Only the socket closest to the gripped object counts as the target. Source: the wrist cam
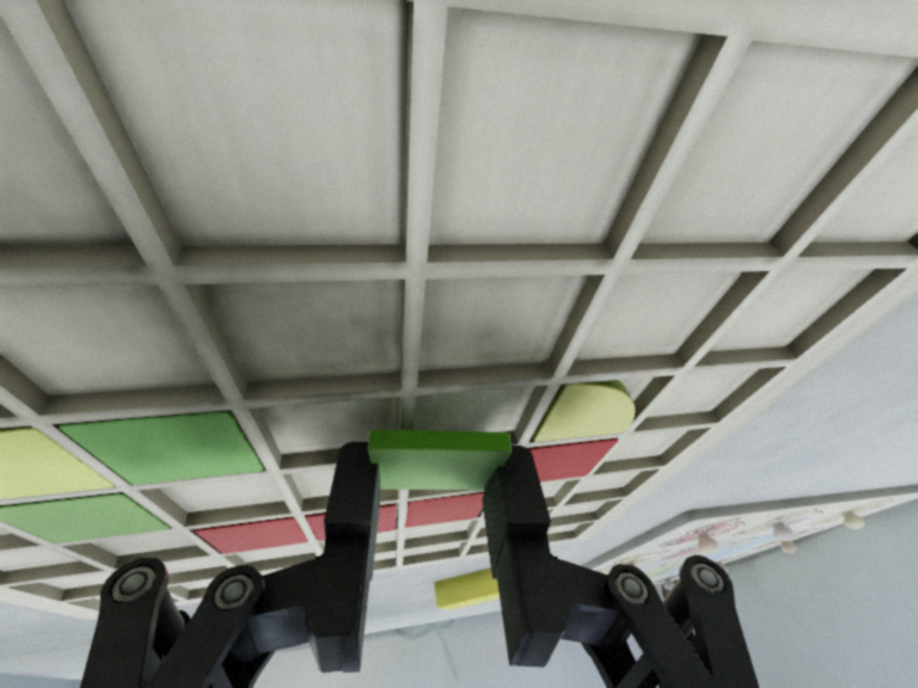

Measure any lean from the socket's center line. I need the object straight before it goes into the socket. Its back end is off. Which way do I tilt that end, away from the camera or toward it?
Toward the camera.

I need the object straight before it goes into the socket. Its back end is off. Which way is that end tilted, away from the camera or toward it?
Away from the camera.

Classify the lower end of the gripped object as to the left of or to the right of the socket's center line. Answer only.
left

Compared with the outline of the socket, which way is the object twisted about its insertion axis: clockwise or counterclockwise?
It's twisted counterclockwise.

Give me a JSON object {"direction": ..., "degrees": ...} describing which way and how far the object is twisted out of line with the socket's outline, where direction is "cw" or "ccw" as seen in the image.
{"direction": "ccw", "degrees": 2}

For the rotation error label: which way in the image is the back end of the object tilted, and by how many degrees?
Left, 9°

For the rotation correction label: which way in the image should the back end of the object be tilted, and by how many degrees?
Right, 9°

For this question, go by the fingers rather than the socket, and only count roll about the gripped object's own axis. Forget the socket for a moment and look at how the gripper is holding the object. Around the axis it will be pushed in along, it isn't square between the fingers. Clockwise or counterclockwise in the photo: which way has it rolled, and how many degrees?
counterclockwise, 2 degrees

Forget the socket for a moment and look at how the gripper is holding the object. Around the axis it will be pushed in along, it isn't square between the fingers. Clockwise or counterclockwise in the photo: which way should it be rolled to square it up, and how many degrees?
clockwise, 2 degrees

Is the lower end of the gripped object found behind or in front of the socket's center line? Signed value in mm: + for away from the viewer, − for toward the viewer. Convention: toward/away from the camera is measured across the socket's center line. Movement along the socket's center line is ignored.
-1.0

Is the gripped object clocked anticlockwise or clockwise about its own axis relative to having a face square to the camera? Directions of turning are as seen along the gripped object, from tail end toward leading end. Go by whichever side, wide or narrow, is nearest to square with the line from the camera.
clockwise

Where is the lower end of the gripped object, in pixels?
x=437, y=454

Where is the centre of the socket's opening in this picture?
x=474, y=423

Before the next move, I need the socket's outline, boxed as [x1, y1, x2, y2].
[410, 384, 549, 455]

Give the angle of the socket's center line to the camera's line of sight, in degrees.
63°

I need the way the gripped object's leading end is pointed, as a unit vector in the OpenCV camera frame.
[-0.02, -0.83, 0.56]

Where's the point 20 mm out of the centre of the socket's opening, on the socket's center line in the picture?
x=494, y=517

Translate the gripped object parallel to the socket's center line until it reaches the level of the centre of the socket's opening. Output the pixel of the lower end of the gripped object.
x=433, y=428
